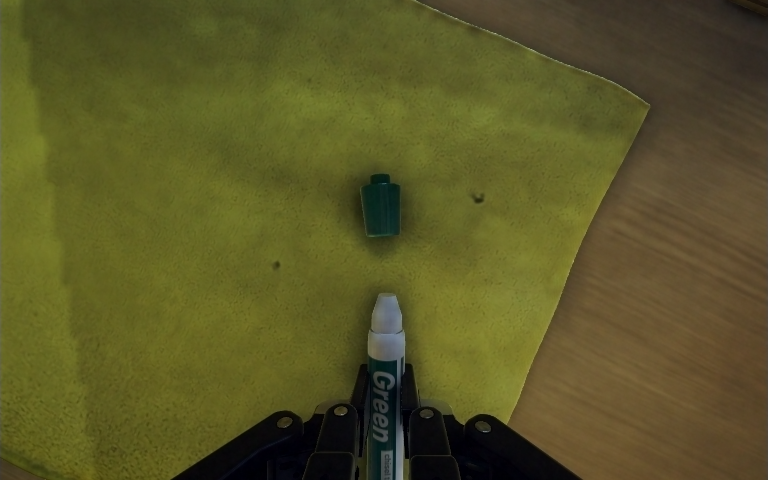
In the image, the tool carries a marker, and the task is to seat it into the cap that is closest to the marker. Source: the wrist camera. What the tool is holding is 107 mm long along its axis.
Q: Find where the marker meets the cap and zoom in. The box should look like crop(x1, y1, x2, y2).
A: crop(280, 210, 480, 410)
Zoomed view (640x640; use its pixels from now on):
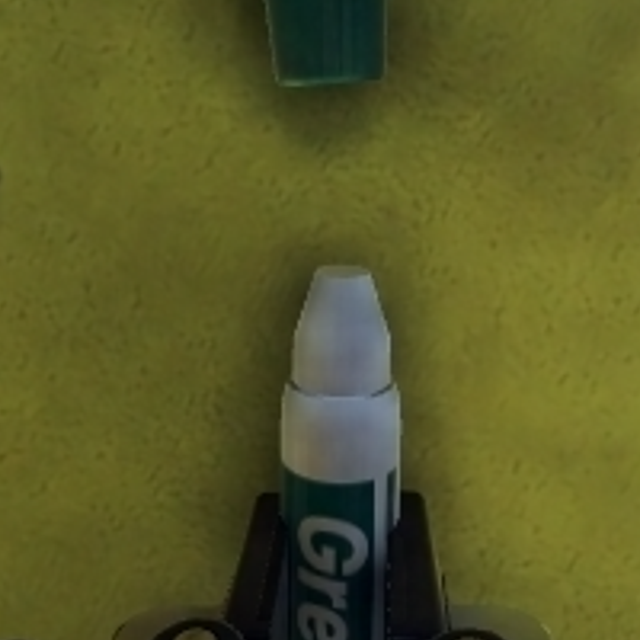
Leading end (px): [342, 271]
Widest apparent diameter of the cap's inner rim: 100 px
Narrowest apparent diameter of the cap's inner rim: 3 px
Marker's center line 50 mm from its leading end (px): [338, 598]
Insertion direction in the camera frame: [-0.06, -1.00, -0.04]
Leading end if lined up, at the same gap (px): [342, 271]
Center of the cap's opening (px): [331, 82]
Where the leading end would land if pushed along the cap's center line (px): [330, 82]
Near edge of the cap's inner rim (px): [331, 83]

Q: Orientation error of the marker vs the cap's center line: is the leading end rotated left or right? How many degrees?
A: Right, 4 degrees

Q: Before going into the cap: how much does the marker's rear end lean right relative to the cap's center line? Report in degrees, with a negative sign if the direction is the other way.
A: -4
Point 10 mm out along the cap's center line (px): [335, 149]
